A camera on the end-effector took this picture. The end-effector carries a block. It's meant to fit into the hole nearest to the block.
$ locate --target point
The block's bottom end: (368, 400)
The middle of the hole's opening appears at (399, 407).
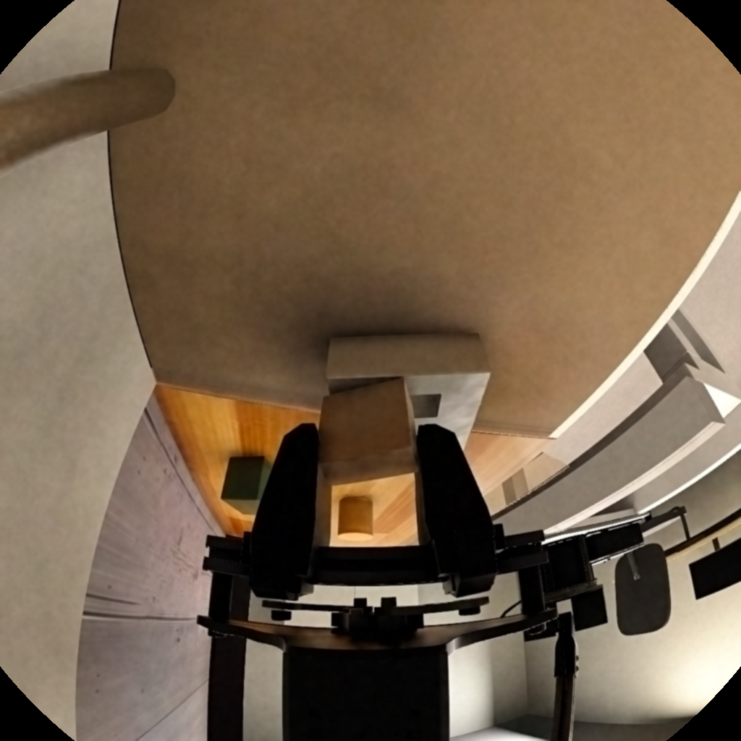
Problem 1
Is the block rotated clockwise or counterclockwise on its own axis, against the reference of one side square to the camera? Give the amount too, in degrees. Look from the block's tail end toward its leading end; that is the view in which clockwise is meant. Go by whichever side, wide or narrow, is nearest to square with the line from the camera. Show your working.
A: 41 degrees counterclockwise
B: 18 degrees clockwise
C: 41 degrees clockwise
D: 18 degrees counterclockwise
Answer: Across its leading end, its midline runs from (330, 408) to (408, 391)
Square to the camera, that would run from (326, 400) to (409, 400)
So it's rolled about 18° counterclockwise
=> D
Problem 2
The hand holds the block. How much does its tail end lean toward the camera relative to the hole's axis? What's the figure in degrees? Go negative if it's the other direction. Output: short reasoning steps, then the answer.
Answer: Leading end at (368, 400)
20 mm back along its center line: (367, 445)
If it were straight, that would be at (368, 449)
The difference has a component of 4.0 px toward the camera
At about 1.54 px/mm, that's 4.0 / 1.54 = 2.6 mm
Its tail end leans asin(2.6 / 20) = 7° that way, so its leading end points away from the camera
=> 7
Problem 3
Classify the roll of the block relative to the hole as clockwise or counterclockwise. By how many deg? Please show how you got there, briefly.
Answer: Across its leading end, its midline runs from (330, 408) to (408, 391)
Matched to the hole, that would run from (327, 401) to (409, 398)
So it's rolled about 15° counterclockwise
=> 15 degrees counterclockwise
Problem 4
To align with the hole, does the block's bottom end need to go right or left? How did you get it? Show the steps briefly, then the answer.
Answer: Leading end at (368, 400), hole at (399, 407)
Gap along the axis ≈ 1.8 mm
Pushed straight in, it lands at (368, 396)
Its miss has a component of 31.2 px left
Scale that way ≈ 2.71 px/mm
Offset = 31.2 / 2.71 = 11.5 mm
=> right
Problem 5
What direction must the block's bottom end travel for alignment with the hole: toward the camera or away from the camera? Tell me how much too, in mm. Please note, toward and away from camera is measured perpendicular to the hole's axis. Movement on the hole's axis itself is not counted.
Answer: 7.7 mm away
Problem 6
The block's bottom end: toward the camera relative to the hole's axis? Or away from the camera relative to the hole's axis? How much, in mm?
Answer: 7.7 mm toward
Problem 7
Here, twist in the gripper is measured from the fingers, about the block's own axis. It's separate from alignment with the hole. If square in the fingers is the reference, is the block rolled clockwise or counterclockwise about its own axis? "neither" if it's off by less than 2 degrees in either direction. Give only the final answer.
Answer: counterclockwise
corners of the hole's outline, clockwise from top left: (358, 397), (441, 393), (437, 417), (361, 420)
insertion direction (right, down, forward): [0.00, -0.73, 0.68]
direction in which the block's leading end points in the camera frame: [0.00, -0.64, 0.77]
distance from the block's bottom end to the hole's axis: 13.9 mm
